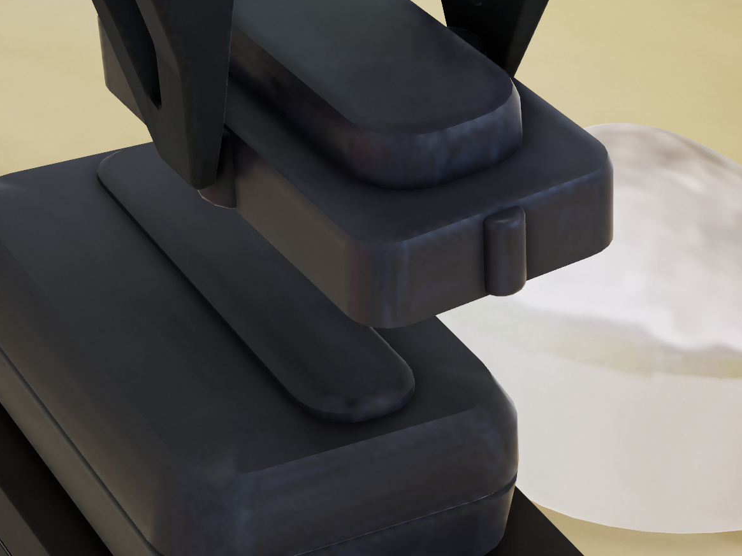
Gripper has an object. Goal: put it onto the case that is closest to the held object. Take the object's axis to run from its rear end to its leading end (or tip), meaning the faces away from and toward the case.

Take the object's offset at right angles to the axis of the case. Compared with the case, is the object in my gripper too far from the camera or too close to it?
It's too close to the camera.
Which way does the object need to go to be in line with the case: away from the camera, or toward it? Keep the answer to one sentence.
It needs to go away from the camera.
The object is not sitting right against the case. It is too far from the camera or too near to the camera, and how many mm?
Too near to the camera, by 16.3 mm.
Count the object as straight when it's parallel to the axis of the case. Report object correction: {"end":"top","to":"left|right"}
{"end":"top","to":"right"}
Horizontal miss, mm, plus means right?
16.4 mm
